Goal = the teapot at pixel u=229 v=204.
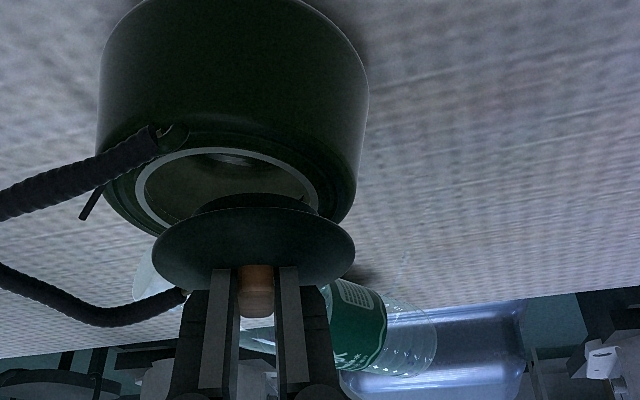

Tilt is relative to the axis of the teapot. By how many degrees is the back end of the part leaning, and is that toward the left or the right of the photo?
4°, toward the right.
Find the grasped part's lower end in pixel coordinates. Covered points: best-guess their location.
[256, 226]
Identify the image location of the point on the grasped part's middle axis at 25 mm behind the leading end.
[256, 301]
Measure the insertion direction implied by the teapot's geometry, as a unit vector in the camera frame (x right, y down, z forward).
[-0.01, -0.84, 0.54]
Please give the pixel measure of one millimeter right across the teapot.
3.1
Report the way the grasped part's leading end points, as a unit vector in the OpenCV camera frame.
[-0.07, -0.85, 0.52]
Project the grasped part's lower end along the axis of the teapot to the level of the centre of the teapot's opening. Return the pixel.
[257, 204]
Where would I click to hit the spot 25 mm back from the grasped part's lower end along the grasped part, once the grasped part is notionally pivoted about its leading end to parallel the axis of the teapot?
[251, 301]
